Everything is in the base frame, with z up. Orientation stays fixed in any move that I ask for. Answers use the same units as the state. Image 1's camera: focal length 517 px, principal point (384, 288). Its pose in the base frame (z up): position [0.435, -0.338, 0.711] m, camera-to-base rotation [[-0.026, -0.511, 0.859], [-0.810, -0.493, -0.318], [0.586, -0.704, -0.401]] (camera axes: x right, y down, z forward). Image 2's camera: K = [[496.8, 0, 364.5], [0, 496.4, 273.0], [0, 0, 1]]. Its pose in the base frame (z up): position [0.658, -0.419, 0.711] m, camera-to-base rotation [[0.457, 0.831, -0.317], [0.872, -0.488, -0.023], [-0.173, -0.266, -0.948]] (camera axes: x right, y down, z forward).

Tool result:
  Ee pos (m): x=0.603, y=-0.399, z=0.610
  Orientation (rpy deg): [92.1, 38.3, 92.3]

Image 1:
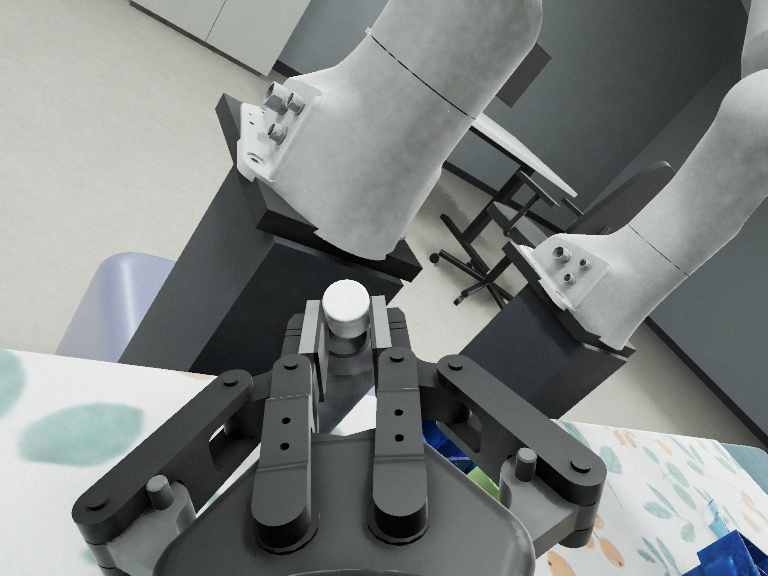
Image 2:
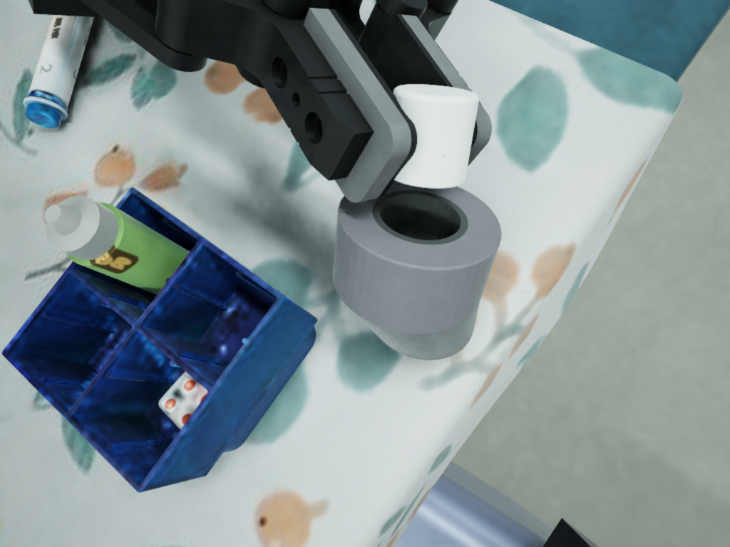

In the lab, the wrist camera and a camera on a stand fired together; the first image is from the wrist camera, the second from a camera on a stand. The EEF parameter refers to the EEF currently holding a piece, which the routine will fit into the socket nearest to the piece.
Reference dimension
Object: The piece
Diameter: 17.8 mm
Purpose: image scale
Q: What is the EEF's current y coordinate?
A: -0.399
